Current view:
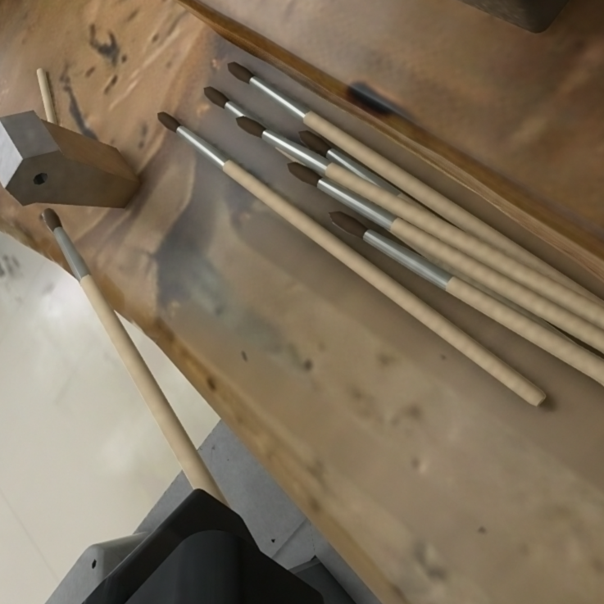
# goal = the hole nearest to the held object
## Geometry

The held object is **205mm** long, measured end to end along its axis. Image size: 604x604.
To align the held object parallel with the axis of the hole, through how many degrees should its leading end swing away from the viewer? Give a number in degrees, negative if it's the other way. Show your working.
If it were straight, the held object would be seen about 51° from end-on
It's seen about 35° from end-on
Its back end leans 51 - 35 = 16° toward the viewer, so its leading end points away from the viewer
Final answer: -16

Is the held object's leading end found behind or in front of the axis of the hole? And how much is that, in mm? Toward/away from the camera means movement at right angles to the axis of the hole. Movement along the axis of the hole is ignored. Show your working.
Leading end at (45, 208), hole at (40, 178)
Gap along the axis ≈ 15.8 mm
Pushed straight in, it lands at (31, 184)
Its miss has a component of 0.4 px away from the viewer
Scale that way ≈ 1.54 px/mm
Offset = 0.4 / 1.54 = 0.3 mm
Final answer: 0.3 mm behind

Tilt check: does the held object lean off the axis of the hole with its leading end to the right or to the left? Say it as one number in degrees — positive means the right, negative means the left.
0

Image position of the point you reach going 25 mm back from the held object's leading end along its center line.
(63, 240)

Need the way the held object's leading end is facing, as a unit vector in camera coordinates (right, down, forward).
[-0.40, -0.53, 0.75]

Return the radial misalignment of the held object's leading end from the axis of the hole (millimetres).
4.7
